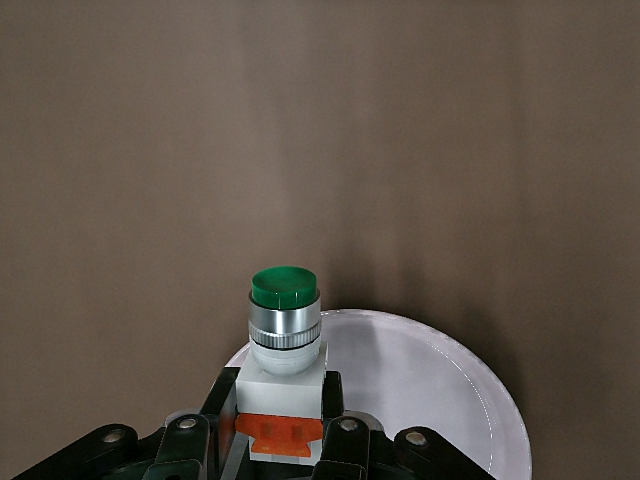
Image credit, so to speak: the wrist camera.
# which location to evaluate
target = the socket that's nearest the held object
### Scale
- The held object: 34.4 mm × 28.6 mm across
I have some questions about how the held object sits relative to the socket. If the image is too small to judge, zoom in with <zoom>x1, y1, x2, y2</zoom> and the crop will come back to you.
<zoom>80, 120, 440, 480</zoom>
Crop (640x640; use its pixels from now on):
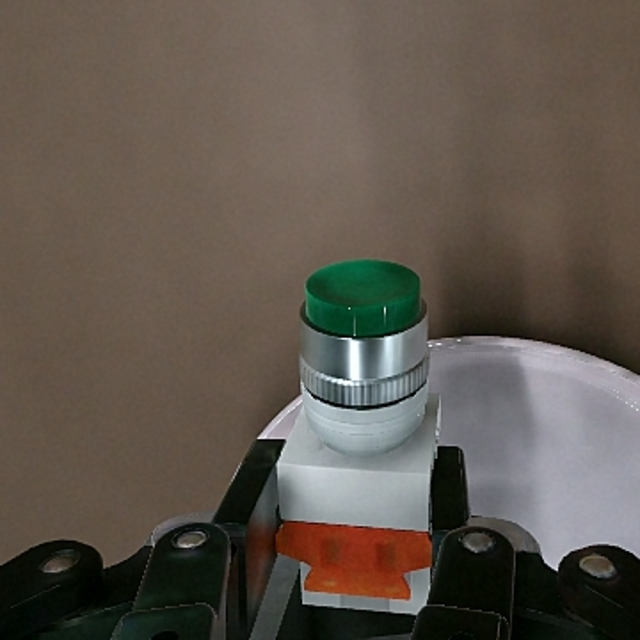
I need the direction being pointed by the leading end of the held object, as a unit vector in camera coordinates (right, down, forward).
[-0.01, 0.94, 0.33]
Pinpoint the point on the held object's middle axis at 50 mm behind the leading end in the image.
(365,416)
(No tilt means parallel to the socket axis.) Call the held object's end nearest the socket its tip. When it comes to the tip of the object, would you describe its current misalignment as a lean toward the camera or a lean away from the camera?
Away
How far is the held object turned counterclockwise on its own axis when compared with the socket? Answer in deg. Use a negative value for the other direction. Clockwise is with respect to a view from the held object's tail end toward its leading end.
-3
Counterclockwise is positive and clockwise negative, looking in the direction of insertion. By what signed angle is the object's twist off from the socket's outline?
-3°
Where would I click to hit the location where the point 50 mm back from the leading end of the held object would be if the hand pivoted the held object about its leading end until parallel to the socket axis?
(331,399)
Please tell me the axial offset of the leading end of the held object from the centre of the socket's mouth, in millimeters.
11 mm
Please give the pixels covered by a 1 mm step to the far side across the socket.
2.6
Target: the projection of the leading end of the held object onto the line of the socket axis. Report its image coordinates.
(345,559)
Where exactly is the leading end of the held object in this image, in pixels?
(368,592)
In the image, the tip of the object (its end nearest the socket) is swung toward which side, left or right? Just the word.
left
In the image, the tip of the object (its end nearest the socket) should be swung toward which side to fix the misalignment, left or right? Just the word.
right
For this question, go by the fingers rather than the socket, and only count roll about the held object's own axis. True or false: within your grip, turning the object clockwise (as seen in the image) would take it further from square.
True
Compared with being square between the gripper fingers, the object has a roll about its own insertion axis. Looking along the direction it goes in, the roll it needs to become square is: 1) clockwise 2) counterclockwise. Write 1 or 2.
2
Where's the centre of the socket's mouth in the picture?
(352,596)
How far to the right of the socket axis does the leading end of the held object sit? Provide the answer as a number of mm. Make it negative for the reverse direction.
4
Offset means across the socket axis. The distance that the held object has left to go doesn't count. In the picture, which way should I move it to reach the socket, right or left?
left
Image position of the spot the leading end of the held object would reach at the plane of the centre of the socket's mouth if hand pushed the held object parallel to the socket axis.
(376,631)
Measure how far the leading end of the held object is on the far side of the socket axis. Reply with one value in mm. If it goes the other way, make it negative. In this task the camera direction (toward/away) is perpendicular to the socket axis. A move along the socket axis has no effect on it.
-15
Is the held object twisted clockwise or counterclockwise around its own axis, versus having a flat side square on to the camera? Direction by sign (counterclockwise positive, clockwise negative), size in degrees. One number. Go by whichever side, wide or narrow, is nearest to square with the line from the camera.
-11
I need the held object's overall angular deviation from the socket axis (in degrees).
13 degrees
